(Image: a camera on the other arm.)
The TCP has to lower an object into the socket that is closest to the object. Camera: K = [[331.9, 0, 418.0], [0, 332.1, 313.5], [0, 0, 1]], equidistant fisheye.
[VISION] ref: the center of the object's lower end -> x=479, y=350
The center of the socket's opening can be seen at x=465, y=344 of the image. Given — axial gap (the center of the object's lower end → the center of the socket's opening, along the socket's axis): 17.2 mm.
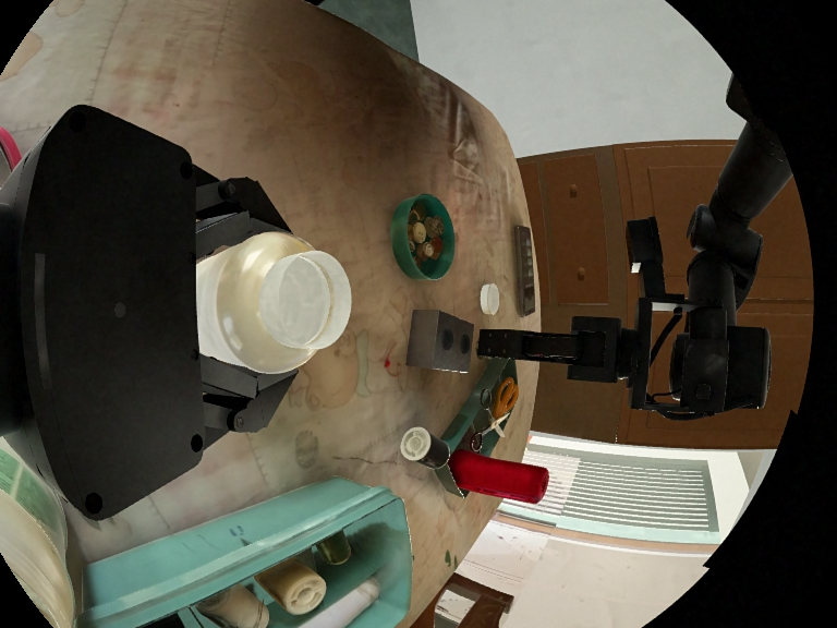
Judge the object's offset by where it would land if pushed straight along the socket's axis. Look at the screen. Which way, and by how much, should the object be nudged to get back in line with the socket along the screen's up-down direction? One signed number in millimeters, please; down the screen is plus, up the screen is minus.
-5 mm

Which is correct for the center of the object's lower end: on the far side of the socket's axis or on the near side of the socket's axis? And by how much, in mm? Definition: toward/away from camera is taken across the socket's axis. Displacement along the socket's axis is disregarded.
Hard to tell from this view: probably between 6 mm to the near side and 5 mm to the far side. I'd look again from closer, or from another side.

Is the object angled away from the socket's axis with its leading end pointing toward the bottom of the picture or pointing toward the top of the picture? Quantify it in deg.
9° down

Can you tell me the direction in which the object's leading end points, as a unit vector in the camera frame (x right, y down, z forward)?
[-0.85, 0.13, 0.50]
